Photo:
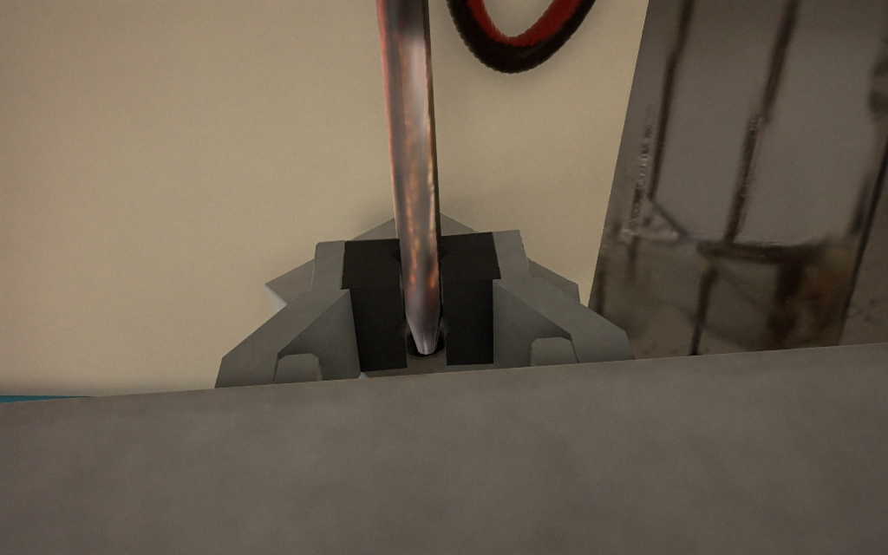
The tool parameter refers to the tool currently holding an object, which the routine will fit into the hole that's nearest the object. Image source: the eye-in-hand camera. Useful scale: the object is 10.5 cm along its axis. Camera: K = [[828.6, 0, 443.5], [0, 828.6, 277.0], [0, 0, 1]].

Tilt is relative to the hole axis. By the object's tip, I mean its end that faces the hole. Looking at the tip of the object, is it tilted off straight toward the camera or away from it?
Toward
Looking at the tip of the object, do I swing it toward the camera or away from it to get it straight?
Away
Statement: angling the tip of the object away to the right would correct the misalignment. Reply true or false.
true
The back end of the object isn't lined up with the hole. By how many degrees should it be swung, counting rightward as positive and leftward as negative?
-9°
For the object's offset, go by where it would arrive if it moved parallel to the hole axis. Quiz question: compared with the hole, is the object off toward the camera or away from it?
Toward it
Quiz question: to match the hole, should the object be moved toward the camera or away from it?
Away from it
